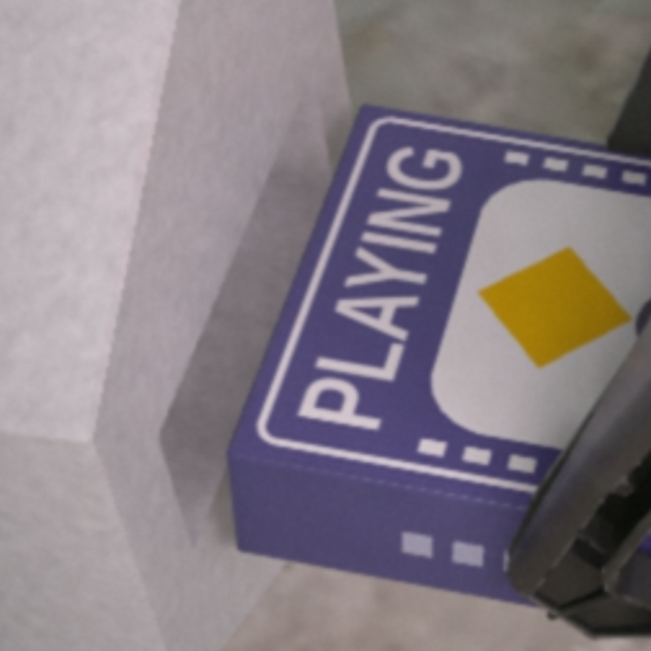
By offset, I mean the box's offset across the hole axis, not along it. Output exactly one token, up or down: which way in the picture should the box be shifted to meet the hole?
up

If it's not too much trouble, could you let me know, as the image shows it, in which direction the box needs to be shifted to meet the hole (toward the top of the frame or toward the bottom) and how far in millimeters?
Toward the top of the frame, 1.5 mm

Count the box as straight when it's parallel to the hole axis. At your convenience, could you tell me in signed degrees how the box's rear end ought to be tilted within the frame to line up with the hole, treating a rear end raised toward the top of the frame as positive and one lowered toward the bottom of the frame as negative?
+4°

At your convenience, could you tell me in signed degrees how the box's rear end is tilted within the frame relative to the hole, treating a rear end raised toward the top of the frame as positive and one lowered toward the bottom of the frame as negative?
-4°

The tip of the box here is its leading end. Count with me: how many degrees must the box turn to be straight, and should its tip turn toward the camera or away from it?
4 degrees, away from the camera.

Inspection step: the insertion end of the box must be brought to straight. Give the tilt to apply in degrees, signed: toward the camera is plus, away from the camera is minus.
-4°

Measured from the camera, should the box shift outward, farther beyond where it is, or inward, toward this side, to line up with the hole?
Inward

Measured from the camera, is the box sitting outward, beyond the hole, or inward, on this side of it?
Outward

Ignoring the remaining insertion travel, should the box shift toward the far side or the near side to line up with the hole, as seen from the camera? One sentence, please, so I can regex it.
It should shift toward the near side.
